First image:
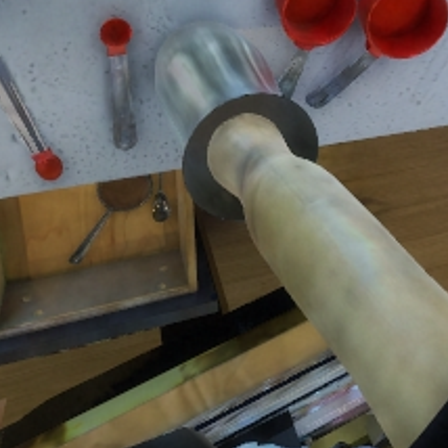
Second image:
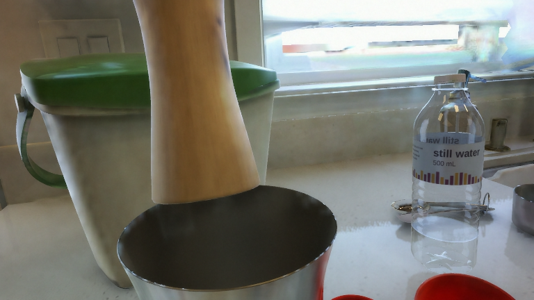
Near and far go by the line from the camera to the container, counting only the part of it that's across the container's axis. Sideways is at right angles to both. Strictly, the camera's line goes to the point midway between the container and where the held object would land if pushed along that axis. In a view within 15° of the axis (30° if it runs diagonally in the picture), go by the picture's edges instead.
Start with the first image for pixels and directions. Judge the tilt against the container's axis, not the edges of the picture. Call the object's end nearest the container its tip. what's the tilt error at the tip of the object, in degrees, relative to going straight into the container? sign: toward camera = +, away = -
-14°

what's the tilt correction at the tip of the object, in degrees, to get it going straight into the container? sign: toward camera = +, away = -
+14°

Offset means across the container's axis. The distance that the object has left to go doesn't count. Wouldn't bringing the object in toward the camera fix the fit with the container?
No

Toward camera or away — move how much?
12 mm away from the camera.

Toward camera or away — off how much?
12 mm toward the camera.

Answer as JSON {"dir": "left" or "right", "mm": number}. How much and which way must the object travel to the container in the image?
{"dir": "right", "mm": 2}

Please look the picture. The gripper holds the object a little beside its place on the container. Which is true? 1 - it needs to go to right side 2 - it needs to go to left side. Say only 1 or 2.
1

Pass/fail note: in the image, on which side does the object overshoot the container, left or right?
Left
